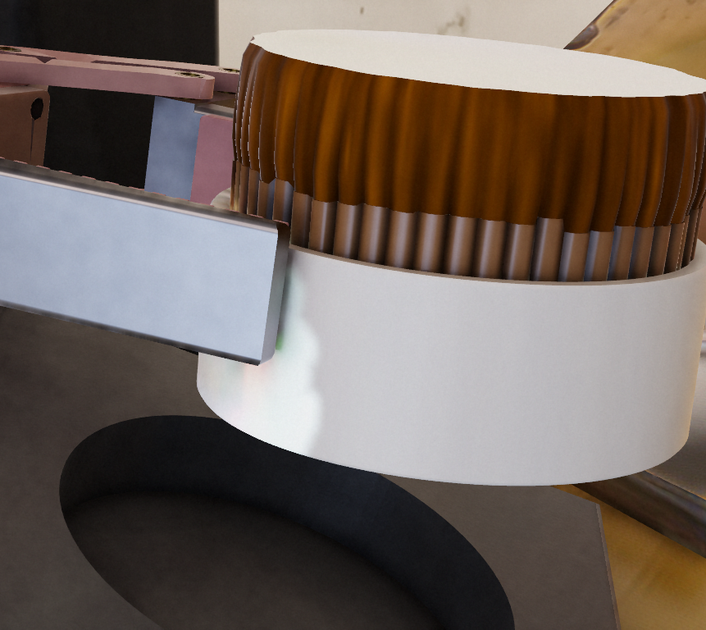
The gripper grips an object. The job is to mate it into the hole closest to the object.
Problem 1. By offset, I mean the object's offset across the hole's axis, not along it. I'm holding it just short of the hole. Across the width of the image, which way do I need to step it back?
To the left.
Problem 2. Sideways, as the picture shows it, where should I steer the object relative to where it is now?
Further left
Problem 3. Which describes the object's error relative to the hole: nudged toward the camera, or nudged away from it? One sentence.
It's nudged toward the camera.
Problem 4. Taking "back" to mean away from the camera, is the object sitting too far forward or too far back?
too far forward
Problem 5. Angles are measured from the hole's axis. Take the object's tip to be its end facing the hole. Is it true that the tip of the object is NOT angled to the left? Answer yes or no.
yes
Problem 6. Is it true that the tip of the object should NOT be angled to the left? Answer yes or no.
no
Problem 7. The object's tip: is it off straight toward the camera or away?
Toward, by 5°.
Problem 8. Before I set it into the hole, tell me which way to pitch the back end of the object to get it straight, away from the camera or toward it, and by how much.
Toward the camera by 5°
